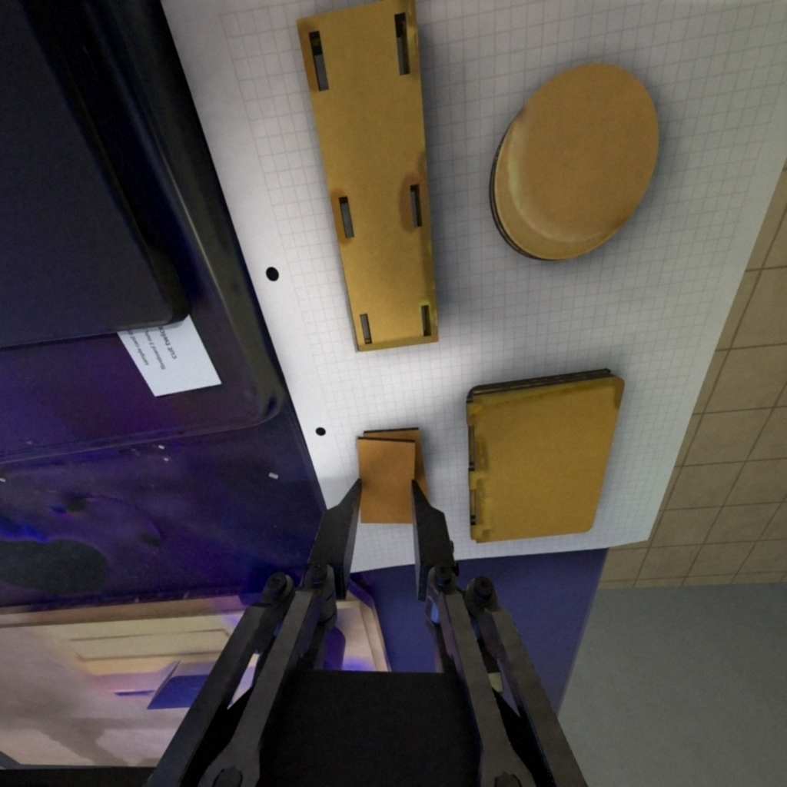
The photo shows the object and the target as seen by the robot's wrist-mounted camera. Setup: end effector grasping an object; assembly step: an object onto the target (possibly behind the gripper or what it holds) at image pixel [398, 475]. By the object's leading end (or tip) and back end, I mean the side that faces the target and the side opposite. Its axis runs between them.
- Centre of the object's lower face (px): [387, 481]
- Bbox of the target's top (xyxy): [362, 427, 430, 516]
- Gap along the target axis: 1.1 mm
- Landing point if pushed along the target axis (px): [387, 480]
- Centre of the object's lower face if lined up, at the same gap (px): [399, 477]

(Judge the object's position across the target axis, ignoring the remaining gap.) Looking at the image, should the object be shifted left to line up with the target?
No

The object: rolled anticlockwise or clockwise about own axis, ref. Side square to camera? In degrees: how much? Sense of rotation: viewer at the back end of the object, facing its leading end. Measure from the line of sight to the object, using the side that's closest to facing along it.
1.2 degrees anticlockwise

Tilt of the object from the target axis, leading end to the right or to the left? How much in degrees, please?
0.2 degrees right

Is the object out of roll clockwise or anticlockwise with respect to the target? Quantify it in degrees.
8.3 degrees clockwise

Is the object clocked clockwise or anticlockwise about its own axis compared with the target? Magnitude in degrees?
8.3 degrees clockwise

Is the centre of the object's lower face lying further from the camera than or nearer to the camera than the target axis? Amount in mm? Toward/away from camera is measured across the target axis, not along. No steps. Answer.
3.7 mm further

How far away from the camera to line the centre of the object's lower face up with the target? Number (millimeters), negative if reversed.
-3.7
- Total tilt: 0.4 degrees
